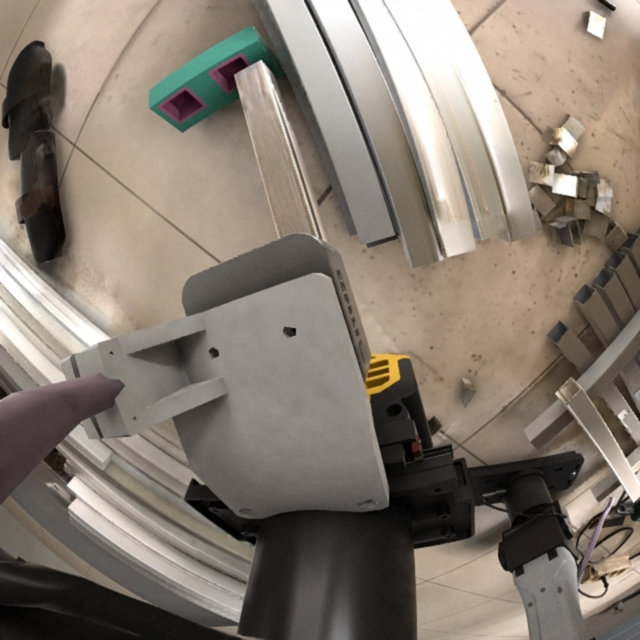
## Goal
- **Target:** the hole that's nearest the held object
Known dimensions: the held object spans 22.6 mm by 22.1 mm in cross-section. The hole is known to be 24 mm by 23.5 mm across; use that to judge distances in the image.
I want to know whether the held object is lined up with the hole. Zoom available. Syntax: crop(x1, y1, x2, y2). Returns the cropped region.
crop(170, 30, 300, 160)
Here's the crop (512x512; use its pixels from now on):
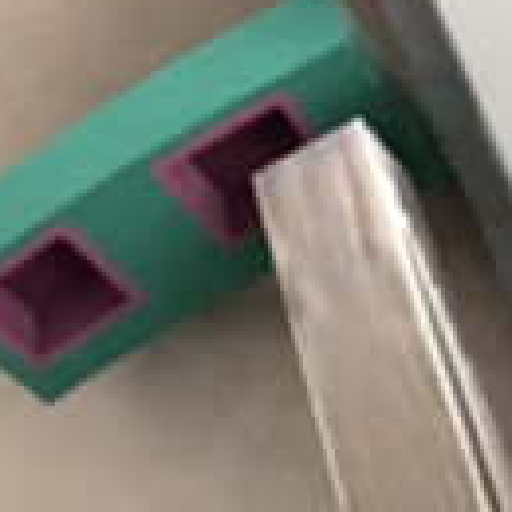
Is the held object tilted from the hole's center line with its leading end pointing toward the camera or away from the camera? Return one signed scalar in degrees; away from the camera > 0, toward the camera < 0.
-6.7
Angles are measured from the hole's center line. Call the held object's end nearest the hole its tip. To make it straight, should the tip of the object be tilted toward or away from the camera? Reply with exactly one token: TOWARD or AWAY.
AWAY
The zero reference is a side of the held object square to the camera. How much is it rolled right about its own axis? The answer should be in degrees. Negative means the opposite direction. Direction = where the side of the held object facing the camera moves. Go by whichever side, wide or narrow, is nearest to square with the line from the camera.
-16.9
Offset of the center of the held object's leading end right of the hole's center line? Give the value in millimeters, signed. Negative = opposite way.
14
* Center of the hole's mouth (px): (253, 174)
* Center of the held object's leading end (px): (334, 179)
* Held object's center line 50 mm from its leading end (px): (394, 374)
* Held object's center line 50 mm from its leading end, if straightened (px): (390, 353)
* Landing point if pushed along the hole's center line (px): (325, 152)
